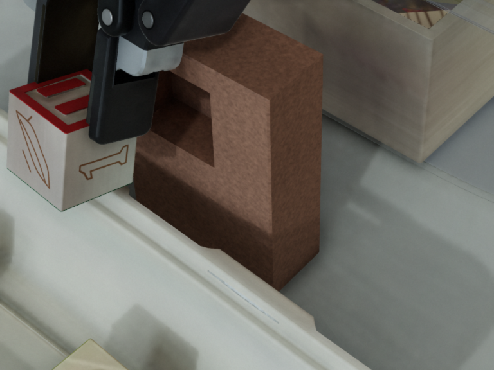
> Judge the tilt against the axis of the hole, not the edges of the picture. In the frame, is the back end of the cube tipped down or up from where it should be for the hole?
up
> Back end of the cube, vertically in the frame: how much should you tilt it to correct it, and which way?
15°, down
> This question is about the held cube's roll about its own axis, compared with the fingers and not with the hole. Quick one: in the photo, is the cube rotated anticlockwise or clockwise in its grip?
It's rotated clockwise in its grip.
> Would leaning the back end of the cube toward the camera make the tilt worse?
Yes
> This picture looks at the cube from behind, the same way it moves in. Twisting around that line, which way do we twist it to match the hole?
Clockwise.
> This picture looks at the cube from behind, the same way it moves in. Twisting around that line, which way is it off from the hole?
Counterclockwise.
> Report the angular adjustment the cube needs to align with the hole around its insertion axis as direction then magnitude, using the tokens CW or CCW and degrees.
CW 2
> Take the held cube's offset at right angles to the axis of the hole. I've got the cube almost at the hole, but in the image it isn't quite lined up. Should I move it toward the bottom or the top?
bottom
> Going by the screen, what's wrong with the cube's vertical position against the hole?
It's high
